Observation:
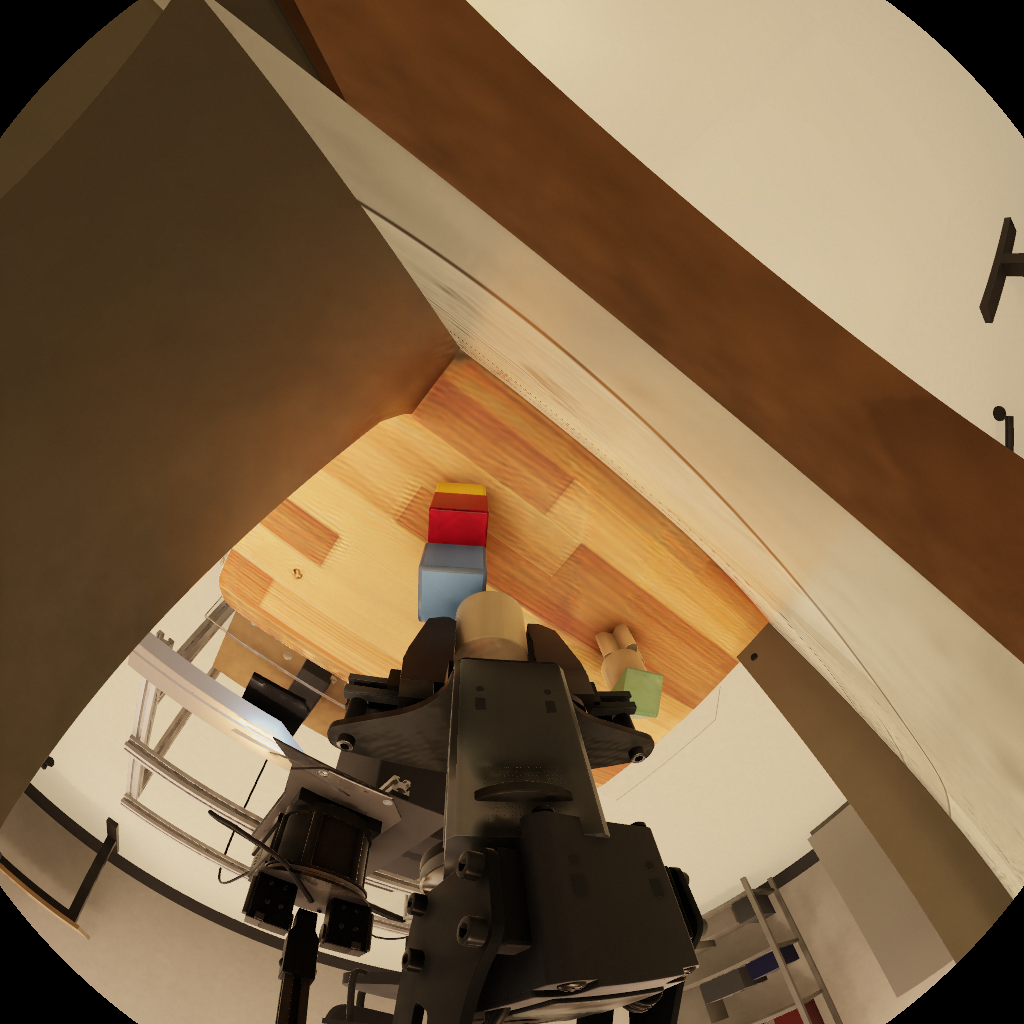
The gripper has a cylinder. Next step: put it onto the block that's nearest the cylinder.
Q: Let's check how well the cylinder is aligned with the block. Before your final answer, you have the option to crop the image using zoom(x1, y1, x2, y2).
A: zoom(380, 480, 600, 700)
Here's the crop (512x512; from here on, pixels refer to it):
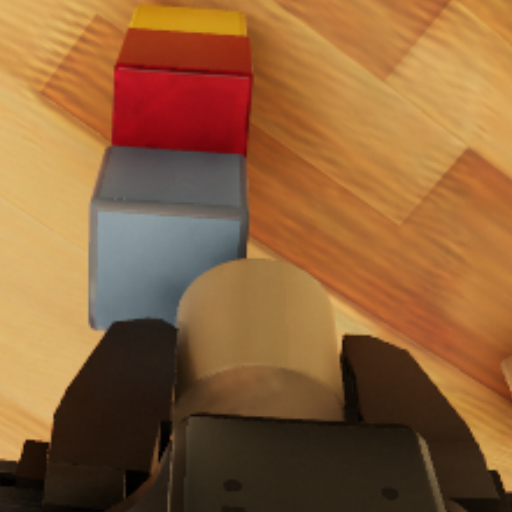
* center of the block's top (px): (166, 275)
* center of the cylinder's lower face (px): (255, 319)
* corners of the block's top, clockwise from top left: (88, 201), (250, 212), (239, 343), (87, 333)
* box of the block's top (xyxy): [87, 201, 250, 343]
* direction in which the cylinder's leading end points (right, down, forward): [-0.06, -0.44, 0.90]
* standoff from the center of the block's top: 8.3 mm
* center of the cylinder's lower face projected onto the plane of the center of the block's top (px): (253, 296)
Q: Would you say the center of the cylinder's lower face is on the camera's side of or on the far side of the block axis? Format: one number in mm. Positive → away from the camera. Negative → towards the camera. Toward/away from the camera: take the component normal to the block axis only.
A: 4.4
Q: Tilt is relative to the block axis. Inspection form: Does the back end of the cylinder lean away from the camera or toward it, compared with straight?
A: The back end leans 8° away from the camera.
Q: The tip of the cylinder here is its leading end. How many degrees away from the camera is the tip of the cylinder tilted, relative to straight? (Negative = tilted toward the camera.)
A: -8°
